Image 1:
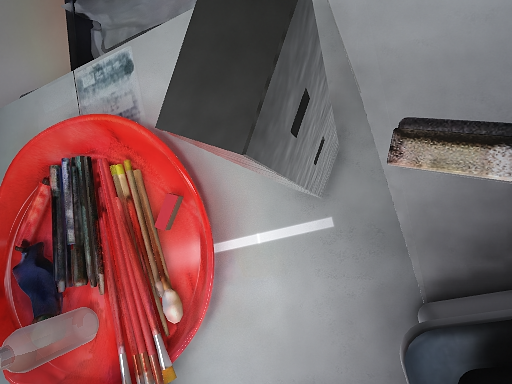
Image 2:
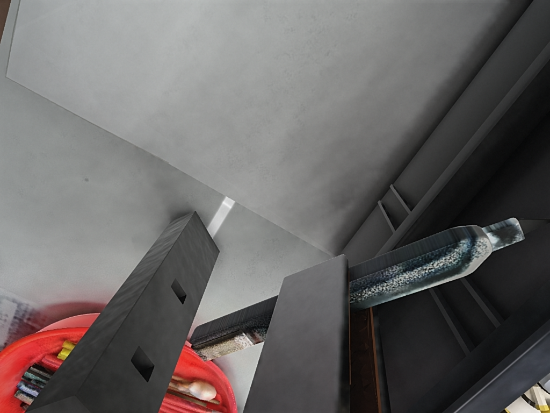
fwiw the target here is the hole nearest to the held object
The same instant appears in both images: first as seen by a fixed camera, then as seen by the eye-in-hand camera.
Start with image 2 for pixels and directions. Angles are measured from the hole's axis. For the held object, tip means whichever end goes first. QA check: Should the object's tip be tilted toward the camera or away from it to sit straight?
The tip should be tilted 11° toward the camera.

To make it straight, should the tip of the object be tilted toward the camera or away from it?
The tip should be tilted 11° toward the camera.

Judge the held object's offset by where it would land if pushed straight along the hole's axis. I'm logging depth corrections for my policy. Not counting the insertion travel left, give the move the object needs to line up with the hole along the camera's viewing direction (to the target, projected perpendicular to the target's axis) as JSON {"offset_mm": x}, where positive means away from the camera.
{"offset_mm": -2}
